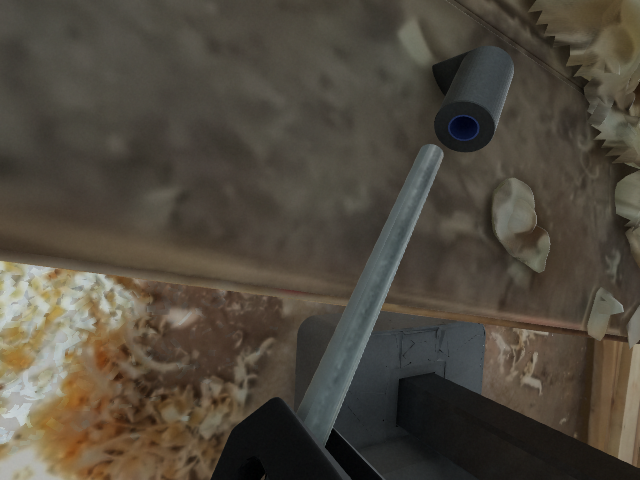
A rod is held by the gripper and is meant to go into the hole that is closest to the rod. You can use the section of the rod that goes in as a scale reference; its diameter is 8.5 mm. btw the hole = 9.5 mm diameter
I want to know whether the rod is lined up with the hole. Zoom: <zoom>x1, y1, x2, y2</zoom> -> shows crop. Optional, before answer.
<zoom>370, 100, 510, 240</zoom>
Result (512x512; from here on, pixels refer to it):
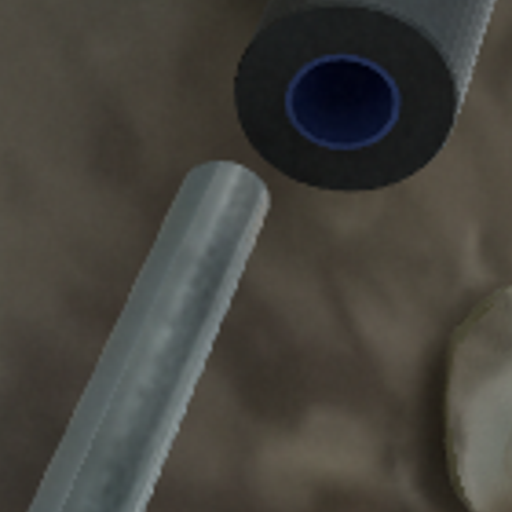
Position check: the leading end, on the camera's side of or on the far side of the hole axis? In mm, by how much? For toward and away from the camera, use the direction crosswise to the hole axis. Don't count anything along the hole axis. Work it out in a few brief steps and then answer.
Leading end at (226, 192), hole at (341, 103)
Gap along the axis ≈ 12.5 mm
Pushed straight in, it lands at (260, 117)
Its miss has a component of 40.9 px away from the camera
Scale that way ≈ 8.75 px/mm
Offset = 40.9 / 8.75 = 4.7 mm
So: far side, 4.7 mm
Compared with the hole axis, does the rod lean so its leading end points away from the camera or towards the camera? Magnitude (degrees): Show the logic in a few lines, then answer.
Leading end at (226, 192)
30 mm back along its center line: (133, 405)
If it were straight, that would be at (133, 402)
The difference has a component of 2.3 px away from the camera
At about 8.13 px/mm, that's 2.3 / 8.13 = 0.3 mm
Its rear end leans asin(0.3 / 30) = 1° that way, so its leading end points towards the camera
So: towards, 1°
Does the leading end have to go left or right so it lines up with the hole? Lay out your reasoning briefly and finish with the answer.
Leading end at (226, 192), hole at (341, 103)
Gap along the axis ≈ 12.5 mm
Pushed straight in, it lands at (260, 117)
Its miss has a component of 69.8 px left
Scale that way ≈ 10.32 px/mm
Offset = 69.8 / 10.32 = 6.8 mm
So: right
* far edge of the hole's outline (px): (324, 141)
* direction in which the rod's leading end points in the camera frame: [0.41, -0.72, 0.56]
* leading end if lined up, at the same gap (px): (311, 179)
